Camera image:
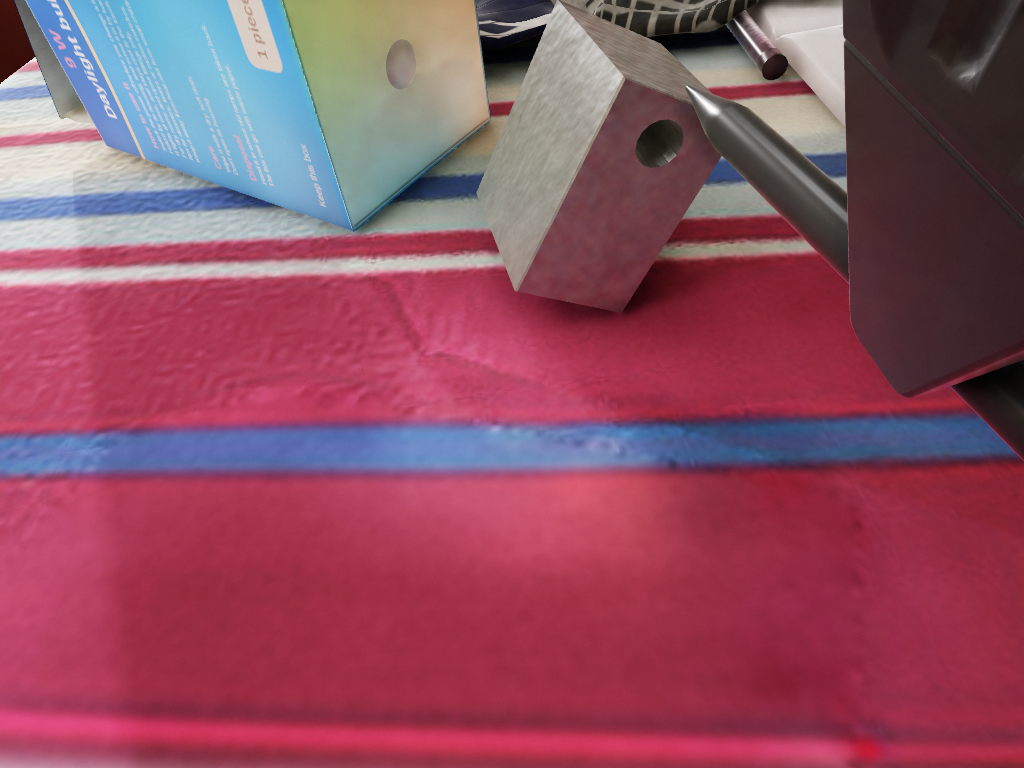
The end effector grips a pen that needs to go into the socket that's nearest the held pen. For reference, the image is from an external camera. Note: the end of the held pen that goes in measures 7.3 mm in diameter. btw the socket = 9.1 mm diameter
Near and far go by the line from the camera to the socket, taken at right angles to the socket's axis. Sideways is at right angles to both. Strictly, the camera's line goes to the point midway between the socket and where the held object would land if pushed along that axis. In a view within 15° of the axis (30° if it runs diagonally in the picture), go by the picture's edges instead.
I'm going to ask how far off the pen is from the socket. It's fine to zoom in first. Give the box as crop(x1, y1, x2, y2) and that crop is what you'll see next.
crop(550, 0, 850, 300)
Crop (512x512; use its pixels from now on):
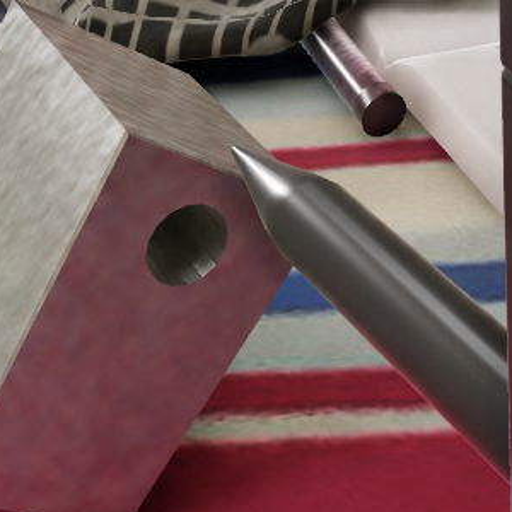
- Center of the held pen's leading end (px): [235, 149]
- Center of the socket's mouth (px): [186, 246]
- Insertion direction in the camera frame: [-0.24, -0.70, 0.67]
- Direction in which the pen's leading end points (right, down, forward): [-0.25, -0.69, 0.68]
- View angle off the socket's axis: 37 degrees
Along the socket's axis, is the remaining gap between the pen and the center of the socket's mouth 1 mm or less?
Yes
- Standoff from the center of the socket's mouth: 0 mm
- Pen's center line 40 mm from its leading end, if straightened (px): [447, 365]
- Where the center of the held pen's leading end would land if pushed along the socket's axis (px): [233, 148]
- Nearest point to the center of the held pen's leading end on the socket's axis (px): [188, 247]
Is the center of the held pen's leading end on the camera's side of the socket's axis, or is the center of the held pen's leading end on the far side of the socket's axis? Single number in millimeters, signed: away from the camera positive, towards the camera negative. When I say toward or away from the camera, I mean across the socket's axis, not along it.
-5
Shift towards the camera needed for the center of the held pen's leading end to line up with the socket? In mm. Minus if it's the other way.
-5
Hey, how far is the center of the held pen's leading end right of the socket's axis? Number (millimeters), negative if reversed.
9
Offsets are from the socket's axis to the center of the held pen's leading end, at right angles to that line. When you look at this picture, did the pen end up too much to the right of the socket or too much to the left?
right
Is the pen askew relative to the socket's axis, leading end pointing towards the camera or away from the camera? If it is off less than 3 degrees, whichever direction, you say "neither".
neither
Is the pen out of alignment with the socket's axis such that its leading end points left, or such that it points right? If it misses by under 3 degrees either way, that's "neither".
neither
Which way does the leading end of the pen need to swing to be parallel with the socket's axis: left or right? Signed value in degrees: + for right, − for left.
1
